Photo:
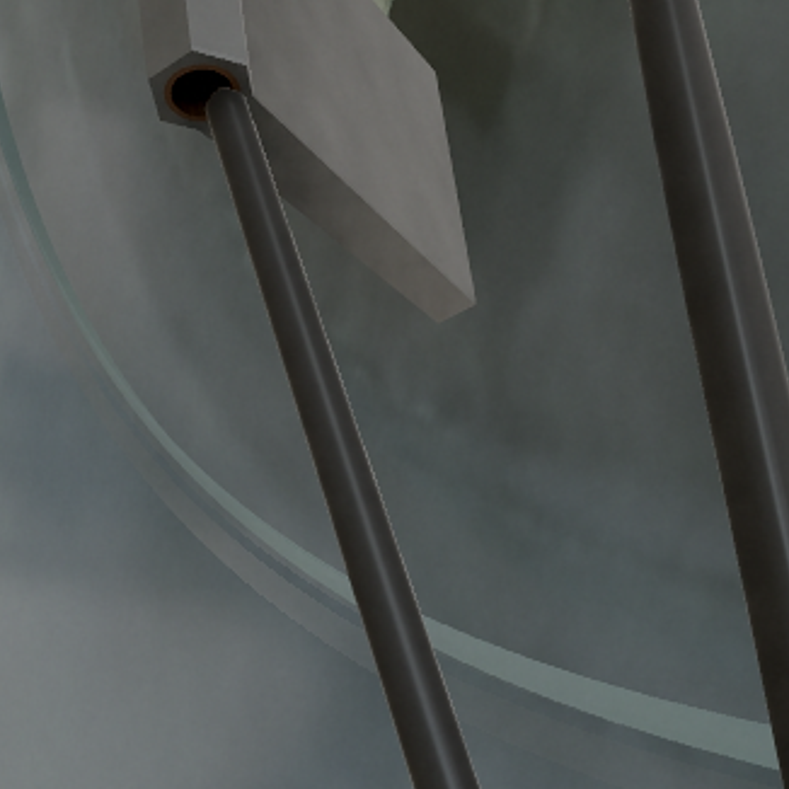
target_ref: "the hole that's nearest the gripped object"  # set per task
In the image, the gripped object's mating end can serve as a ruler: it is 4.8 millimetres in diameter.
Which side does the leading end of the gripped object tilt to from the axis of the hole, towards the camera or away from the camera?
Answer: Away

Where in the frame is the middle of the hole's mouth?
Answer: [202, 93]

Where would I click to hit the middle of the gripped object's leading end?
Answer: [223, 99]

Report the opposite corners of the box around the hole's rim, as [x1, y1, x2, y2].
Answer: [171, 69, 234, 116]

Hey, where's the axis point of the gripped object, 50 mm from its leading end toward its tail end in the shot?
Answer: [356, 508]

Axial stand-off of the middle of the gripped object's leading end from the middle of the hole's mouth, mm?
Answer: 1.1 mm

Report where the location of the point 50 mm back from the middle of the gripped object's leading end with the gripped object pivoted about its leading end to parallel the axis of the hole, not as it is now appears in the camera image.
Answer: [277, 530]
